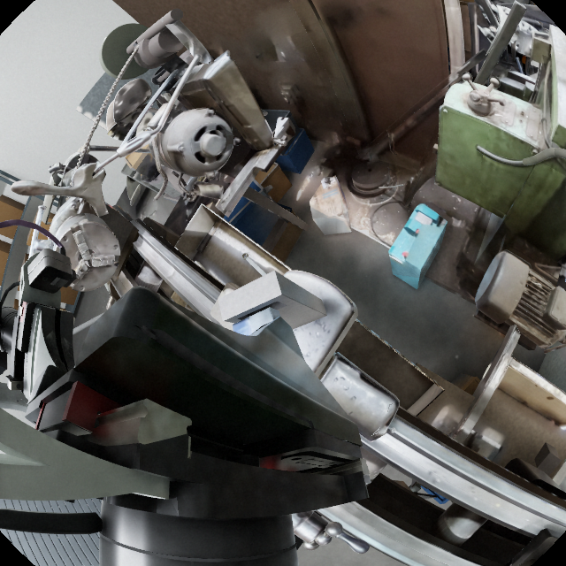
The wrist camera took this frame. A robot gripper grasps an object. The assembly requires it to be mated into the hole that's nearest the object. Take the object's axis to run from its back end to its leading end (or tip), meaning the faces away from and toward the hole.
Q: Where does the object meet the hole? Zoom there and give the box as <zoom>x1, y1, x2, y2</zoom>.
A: <zoom>200, 260, 310, 370</zoom>
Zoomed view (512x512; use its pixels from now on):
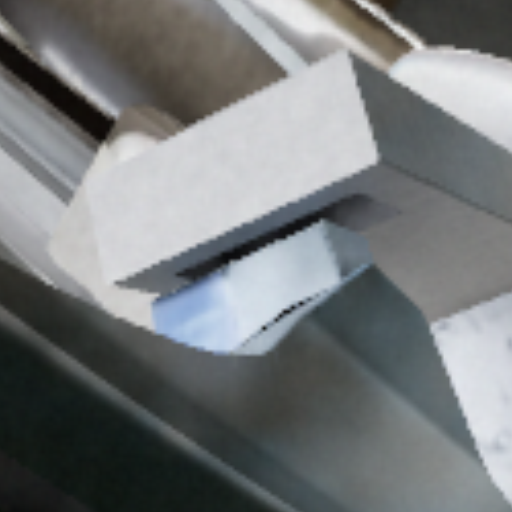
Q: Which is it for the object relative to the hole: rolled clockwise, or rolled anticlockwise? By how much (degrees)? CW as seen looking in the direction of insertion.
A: 2 deg clockwise
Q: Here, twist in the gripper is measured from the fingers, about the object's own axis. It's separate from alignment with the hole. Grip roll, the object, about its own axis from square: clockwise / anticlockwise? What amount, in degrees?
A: 0 deg
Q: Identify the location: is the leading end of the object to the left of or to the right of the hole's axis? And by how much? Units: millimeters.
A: 5.1 mm left
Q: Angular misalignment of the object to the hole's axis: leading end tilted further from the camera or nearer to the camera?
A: Further
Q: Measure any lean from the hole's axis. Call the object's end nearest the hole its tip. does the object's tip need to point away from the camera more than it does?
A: no
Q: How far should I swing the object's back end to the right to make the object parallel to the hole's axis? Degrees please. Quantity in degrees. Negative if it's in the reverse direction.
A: -1
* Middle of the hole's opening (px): (288, 243)
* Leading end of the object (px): (257, 269)
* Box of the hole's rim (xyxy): [171, 191, 406, 288]
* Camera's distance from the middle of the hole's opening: 16.6 cm
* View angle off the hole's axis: 72 deg
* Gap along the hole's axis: 2.8 mm
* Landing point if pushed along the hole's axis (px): (252, 250)
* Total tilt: 2 deg
